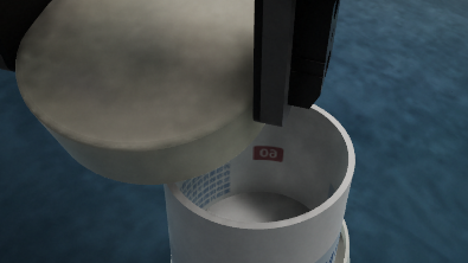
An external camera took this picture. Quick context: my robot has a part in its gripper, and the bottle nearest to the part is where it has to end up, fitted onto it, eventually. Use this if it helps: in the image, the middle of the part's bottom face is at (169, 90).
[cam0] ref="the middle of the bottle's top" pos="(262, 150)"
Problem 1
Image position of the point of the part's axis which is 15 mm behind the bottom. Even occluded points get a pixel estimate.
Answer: (157, 53)
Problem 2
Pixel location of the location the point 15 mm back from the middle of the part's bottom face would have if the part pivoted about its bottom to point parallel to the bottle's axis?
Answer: (164, 41)
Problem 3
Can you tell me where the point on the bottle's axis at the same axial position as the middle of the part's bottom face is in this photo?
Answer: (264, 128)
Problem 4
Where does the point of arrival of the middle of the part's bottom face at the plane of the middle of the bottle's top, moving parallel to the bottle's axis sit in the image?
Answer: (172, 112)
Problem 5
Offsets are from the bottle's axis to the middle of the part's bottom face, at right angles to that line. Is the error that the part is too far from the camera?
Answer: Yes
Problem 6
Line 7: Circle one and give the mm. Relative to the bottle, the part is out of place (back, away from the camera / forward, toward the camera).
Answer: Back, away from the camera, 16.1 mm
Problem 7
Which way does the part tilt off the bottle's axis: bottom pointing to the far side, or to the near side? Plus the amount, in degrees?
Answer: far side, 16°
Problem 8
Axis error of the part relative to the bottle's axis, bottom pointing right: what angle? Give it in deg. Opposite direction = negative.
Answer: 5
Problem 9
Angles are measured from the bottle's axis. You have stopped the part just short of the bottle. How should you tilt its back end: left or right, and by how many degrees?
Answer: Right, 5°
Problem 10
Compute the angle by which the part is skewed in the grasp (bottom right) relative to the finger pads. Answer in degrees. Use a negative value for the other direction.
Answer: 0
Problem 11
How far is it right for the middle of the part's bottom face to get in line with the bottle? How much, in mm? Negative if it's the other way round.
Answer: 22.4
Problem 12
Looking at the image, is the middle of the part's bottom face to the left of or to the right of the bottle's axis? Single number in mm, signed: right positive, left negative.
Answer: -22.4
